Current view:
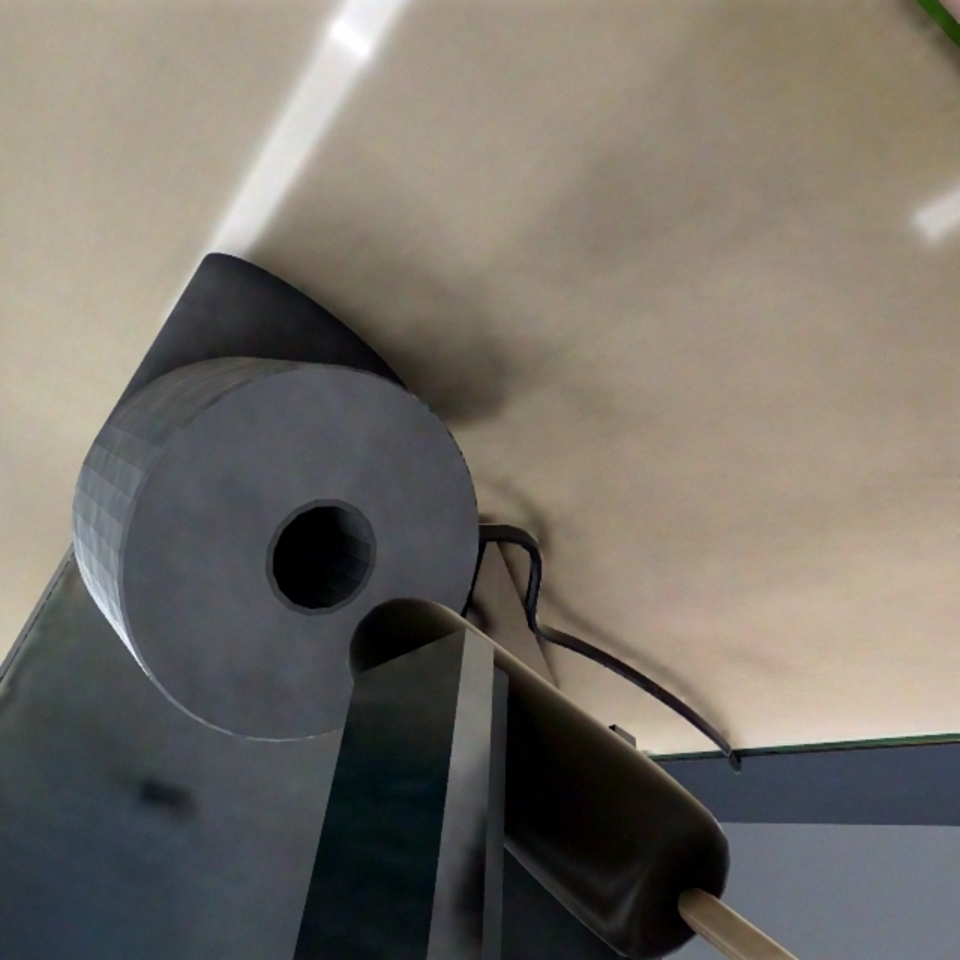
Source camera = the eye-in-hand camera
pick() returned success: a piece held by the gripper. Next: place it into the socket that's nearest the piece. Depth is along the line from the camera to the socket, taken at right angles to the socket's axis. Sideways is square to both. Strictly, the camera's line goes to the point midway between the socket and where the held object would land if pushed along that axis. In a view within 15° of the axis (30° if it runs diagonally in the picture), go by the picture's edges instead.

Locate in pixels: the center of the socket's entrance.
(323, 557)
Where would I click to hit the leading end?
(390, 641)
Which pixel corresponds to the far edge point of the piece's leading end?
(425, 661)
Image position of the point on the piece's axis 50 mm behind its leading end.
(654, 872)
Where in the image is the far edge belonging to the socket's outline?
(362, 581)
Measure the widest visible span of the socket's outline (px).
108 px
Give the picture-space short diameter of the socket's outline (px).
93 px
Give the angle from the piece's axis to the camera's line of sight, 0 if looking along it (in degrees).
35°
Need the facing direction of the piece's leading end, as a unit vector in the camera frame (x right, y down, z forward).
[-0.52, -0.22, 0.83]
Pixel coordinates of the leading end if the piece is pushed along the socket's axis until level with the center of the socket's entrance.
(311, 590)
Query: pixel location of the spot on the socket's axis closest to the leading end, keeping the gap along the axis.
(404, 601)
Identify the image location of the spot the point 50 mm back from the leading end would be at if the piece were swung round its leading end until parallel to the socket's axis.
(681, 827)
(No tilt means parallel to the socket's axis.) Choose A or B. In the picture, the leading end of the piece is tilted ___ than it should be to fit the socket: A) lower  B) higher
B
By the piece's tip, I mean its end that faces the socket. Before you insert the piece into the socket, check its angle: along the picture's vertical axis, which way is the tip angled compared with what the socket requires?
Up
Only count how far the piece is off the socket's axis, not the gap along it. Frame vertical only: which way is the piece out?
Toward the bottom
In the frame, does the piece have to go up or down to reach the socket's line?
It has to go up in the frame.
